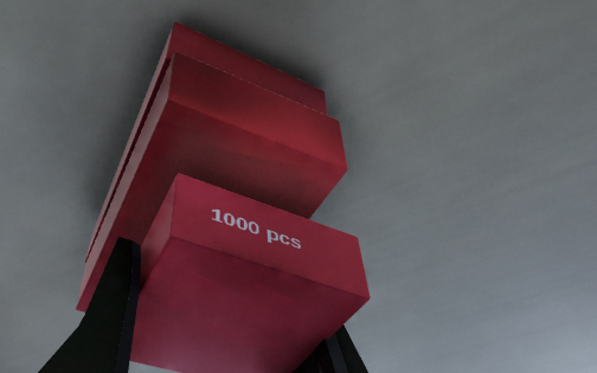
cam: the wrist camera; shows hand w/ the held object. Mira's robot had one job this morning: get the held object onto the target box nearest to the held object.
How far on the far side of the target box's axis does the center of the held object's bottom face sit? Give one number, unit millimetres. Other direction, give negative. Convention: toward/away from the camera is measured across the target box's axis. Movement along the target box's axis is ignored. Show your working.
Leading end at (230,267), target box at (193,249)
Gap along the axis ≈ 8.8 mm
Pushed straight on, it lands at (230,238)
Its miss has a component of 12.5 px nearer to the camera
Scale that way ≈ 2.97 px/mm
Offset = 12.5 / 2.97 = 4.2 mm
Answer: -4.2
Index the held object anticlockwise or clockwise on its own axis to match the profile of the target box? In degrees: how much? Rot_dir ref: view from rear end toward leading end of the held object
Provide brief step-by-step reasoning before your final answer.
Across its leading end, its midline runs from (143,240) to (308,291)
Matched to the target box, that would run from (143,239) to (308,292)
So it's rolled about 0°
Answer: 0°
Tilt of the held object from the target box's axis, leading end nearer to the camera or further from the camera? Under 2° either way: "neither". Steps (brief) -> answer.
Leading end at (230,267)
10 mm back along its center line: (229,303)
If it were straight, that would be at (230,303)
The difference has a component of 0.1 px nearer to the camera
At about 2.96 px/mm, that's 0.1 / 2.96 = 0.0 mm
Its rear end leans asin(0.0 / 10) = 0° that way
Answer: neither
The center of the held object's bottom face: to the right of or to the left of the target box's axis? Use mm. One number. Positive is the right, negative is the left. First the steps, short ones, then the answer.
Leading end at (230,267), target box at (193,249)
Gap along the axis ≈ 8.8 mm
Pushed straight on, it lands at (230,238)
Its miss has a component of 36.0 px to the right
Scale that way ≈ 4.31 px/mm
Offset = 36.0 / 4.31 = 8.4 mm
Answer: 8.4
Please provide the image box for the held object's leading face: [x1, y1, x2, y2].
[115, 170, 358, 336]
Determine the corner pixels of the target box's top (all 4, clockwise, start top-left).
(168,96), (349,170), (209,345), (74,311)
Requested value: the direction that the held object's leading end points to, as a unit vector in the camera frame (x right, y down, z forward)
[-0.01, -0.74, 0.67]
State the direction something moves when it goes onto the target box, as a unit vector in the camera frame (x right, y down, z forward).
[-0.01, -0.74, 0.67]
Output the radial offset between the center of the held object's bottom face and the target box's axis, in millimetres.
9.3 mm
